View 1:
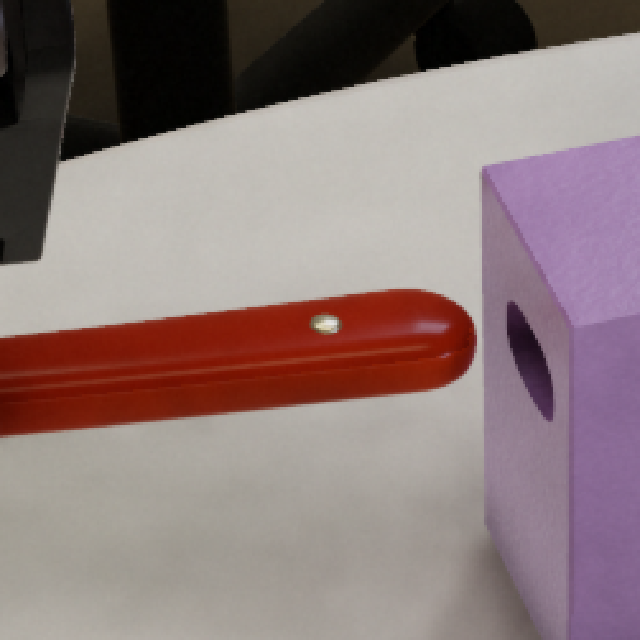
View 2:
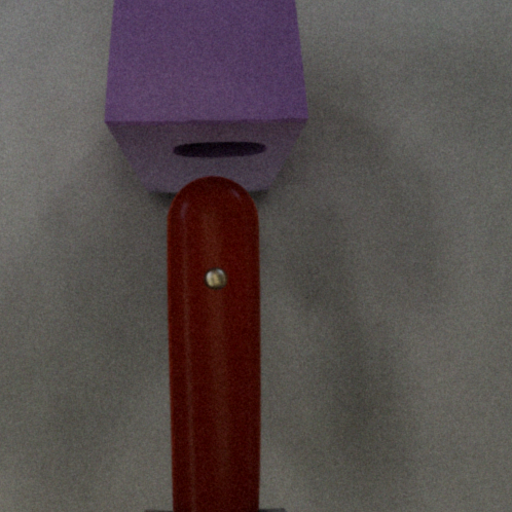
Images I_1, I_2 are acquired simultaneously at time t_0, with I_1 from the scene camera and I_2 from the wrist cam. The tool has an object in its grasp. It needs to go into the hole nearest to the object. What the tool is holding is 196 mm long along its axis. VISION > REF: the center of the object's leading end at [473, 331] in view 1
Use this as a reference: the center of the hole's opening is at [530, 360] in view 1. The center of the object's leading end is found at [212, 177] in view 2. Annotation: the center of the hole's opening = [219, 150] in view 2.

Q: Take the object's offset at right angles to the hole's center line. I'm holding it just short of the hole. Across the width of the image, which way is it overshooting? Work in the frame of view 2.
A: To the left.
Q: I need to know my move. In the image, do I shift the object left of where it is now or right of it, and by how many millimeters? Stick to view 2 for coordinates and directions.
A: Right of it, 1.6 mm
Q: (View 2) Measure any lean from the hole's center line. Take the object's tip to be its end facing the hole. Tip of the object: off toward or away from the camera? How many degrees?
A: Away, 3.8°
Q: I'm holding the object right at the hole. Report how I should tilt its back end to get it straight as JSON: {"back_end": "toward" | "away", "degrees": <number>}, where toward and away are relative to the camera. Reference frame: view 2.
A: {"back_end": "away", "degrees": 3.8}
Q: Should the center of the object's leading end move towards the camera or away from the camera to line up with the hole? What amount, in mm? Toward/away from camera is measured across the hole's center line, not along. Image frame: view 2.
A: 5.3 mm away
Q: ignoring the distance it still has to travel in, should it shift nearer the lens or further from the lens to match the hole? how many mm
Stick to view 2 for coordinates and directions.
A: further from the lens, 5.3 mm
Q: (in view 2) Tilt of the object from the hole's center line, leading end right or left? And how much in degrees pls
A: 0.6 degrees right
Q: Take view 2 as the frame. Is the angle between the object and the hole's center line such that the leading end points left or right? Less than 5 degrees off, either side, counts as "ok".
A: ok
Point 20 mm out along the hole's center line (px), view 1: [382, 391]
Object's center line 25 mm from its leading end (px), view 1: [286, 358]
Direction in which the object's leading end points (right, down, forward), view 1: [0.96, -0.14, 0.24]
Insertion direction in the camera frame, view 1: [0.96, -0.20, 0.21]
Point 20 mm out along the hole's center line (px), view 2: [222, 246]
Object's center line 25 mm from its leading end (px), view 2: [214, 307]
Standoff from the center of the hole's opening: 7.1 mm
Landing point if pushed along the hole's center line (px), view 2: [211, 142]
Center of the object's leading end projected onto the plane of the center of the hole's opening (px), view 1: [525, 320]
